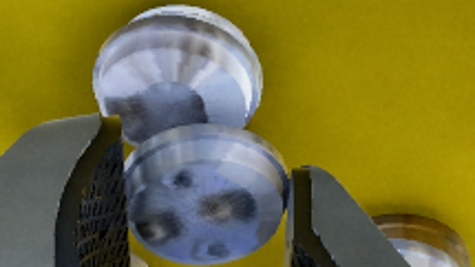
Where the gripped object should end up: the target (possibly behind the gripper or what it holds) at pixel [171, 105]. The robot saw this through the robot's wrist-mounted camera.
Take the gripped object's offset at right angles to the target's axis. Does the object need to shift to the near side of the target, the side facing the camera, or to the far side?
near
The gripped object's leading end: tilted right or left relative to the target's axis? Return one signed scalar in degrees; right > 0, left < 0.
-9
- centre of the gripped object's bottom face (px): [203, 183]
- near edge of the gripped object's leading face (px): [214, 120]
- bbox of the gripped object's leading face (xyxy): [117, 120, 287, 239]
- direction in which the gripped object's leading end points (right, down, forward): [-0.03, -0.65, 0.76]
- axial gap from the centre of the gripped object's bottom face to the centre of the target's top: 8 mm
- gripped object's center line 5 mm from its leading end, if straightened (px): [199, 207]
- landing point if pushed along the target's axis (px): [208, 146]
